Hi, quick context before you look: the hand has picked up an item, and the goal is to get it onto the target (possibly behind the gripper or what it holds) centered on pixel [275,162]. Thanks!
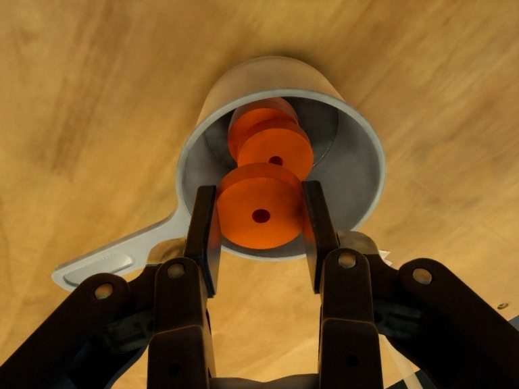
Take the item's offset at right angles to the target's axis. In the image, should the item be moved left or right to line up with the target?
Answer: Right

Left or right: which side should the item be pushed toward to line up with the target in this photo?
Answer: right

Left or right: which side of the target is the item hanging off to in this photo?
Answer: left

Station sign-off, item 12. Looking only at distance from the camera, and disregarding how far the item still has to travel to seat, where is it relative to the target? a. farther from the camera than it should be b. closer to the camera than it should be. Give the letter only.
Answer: b
